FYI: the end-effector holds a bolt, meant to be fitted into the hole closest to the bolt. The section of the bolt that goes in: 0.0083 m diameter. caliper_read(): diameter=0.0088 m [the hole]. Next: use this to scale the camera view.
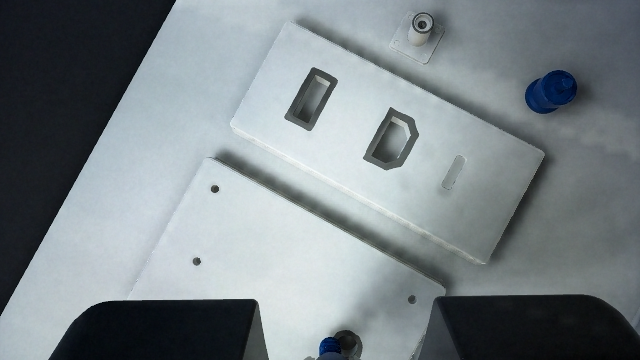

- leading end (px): [330, 346]
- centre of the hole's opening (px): [346, 346]
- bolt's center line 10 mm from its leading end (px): [330, 357]
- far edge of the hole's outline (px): [345, 358]
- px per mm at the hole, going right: 2.6
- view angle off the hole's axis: 17.0°
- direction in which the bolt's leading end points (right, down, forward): [0.00, -0.03, 1.00]
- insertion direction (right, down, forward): [0.07, 0.05, 1.00]
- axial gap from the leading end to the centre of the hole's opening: 4.2 mm
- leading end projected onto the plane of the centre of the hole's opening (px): [330, 343]
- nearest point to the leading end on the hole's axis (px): [346, 350]
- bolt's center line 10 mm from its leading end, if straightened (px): [328, 355]
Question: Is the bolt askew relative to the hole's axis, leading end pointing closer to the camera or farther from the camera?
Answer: closer
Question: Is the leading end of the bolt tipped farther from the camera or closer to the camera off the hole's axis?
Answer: closer
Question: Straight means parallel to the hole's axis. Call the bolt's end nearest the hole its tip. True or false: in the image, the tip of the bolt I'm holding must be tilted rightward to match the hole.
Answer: True
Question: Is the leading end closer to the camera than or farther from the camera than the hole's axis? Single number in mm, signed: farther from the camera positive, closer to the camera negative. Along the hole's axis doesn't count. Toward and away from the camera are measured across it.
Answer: -0.6
